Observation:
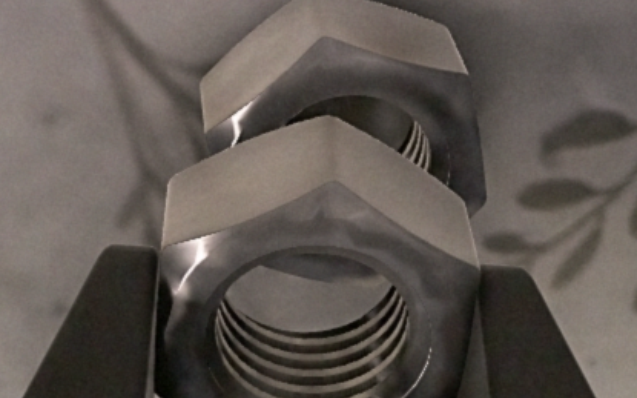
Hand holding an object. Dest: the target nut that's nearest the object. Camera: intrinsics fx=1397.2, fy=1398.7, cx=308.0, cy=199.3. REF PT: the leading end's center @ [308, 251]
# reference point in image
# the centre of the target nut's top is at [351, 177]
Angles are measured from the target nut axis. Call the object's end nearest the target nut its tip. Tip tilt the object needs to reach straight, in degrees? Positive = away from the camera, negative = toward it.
-2°
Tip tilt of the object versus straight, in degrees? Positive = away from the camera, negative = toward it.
+2°
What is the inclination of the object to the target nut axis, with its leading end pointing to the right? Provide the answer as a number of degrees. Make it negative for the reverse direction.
4
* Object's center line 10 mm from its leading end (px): [312, 327]
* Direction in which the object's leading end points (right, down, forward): [-0.03, -0.53, 0.85]
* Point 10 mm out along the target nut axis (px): [369, 242]
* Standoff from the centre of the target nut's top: 10 mm
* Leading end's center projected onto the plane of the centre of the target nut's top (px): [295, 184]
